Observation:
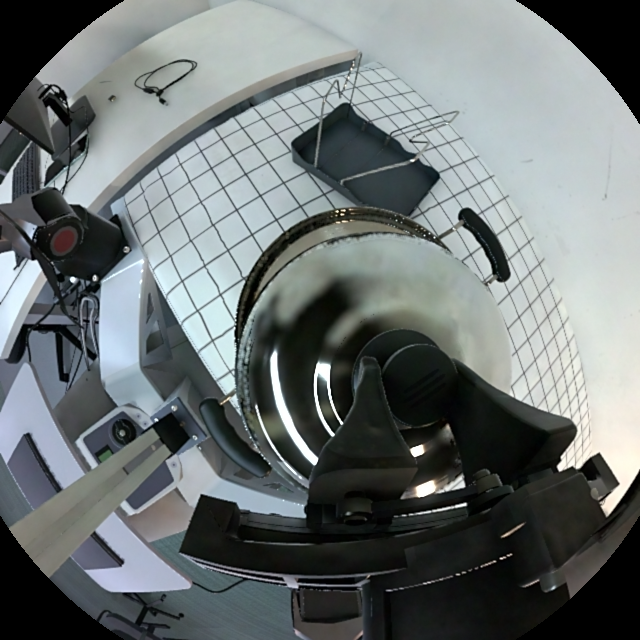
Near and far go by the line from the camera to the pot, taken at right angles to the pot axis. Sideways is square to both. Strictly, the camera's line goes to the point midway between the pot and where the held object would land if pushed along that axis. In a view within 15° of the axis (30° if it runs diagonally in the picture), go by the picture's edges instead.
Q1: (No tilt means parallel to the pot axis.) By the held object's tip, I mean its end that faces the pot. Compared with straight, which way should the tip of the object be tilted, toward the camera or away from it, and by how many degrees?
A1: Toward the camera, 7°
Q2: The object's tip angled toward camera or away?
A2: away
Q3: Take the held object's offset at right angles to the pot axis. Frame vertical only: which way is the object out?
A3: Toward the bottom
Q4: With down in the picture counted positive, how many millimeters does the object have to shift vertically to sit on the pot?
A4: -25.1 mm
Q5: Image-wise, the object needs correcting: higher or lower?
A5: Higher
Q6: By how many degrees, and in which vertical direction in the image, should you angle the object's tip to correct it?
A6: 4° up
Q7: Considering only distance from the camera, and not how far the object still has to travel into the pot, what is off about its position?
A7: It is too far from the camera
